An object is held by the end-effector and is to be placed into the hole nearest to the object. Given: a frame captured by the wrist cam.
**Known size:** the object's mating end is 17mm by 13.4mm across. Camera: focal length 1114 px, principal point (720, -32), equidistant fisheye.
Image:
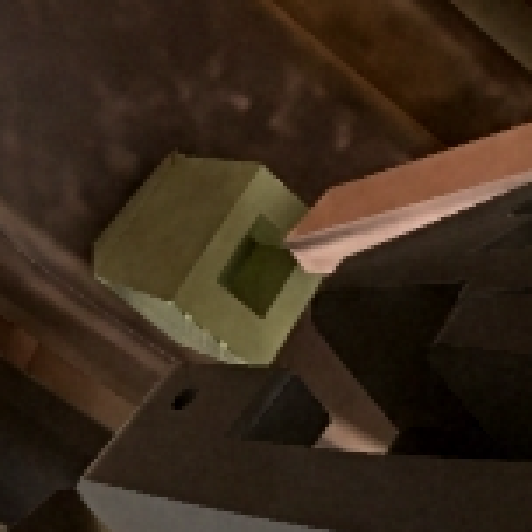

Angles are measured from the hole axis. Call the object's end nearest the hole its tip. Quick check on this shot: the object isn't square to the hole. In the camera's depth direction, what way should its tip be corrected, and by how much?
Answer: Away from the camera, 4°
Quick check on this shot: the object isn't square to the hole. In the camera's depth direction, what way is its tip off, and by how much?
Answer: Toward the camera, 4°
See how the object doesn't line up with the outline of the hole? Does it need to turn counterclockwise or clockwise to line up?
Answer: counterclockwise
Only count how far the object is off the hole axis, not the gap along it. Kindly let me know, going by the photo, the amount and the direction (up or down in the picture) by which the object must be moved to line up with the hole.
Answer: Down, 10 mm
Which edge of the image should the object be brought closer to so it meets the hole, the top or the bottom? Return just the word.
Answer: bottom
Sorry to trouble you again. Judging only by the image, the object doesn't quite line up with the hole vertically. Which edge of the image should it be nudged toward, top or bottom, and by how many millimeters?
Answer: Bottom, 10 mm
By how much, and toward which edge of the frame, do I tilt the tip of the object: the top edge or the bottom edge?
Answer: 9° toward the top edge
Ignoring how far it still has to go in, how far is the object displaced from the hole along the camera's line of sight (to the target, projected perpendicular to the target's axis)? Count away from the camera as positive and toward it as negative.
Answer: +6 mm
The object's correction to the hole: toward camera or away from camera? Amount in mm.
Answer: Toward camera, 6 mm.
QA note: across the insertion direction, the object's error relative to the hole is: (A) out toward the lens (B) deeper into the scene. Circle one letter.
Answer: B
